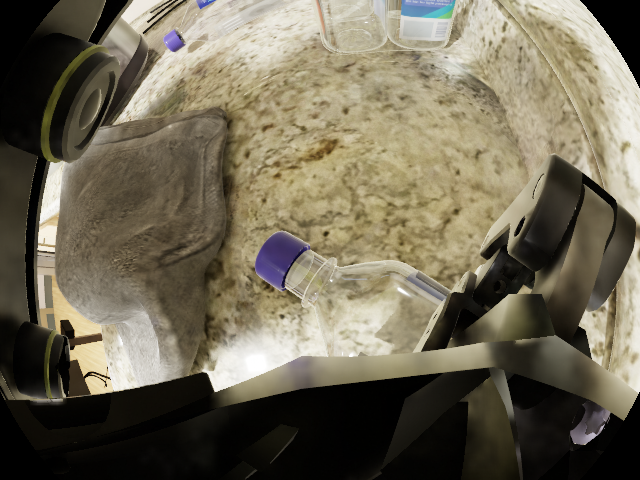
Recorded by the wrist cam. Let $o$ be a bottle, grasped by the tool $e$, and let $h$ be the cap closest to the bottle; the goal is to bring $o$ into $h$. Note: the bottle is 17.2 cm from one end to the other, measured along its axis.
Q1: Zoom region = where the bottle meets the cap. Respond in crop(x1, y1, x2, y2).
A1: crop(250, 200, 450, 400)
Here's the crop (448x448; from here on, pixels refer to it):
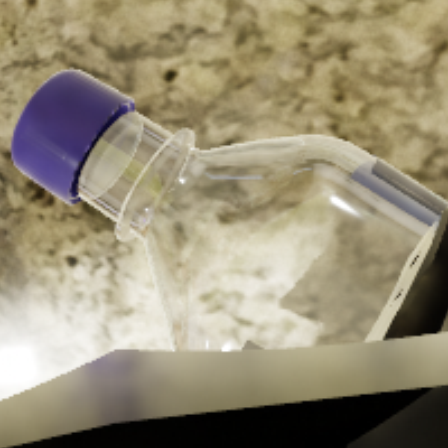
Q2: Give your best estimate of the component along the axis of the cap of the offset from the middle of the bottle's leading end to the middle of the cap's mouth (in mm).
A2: 2.4 mm
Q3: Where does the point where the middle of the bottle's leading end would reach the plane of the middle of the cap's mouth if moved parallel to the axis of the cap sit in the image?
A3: (102, 150)
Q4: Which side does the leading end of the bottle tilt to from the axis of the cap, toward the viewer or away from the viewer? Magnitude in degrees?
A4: away, 7 degrees
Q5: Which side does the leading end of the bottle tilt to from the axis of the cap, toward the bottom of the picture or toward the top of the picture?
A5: up
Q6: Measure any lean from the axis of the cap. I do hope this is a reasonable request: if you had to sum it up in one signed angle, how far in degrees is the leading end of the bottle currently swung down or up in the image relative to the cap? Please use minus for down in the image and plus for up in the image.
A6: +2°
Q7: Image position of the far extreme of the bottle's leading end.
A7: (122, 163)
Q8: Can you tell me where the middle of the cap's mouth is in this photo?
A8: (102, 153)
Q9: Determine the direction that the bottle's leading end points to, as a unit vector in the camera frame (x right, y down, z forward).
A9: [-0.82, -0.48, 0.32]
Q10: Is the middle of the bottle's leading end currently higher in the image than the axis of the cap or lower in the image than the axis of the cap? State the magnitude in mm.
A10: higher, 0.4 mm
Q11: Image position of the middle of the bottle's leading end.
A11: (110, 155)
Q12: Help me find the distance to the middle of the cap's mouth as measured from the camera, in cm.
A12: 13.9 cm
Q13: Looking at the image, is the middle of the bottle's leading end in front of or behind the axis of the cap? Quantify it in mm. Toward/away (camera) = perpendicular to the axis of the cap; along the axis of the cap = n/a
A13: Hard to tell from this view: somewhere between 5.0 mm in front and 6.0 mm behind. A closer look or another angle would help.
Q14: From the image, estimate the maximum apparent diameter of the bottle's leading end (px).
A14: 102 px
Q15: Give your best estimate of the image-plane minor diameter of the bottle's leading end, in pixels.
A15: 33 px
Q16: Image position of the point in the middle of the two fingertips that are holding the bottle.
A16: (416, 314)
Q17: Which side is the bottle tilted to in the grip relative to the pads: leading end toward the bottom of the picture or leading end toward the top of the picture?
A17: down
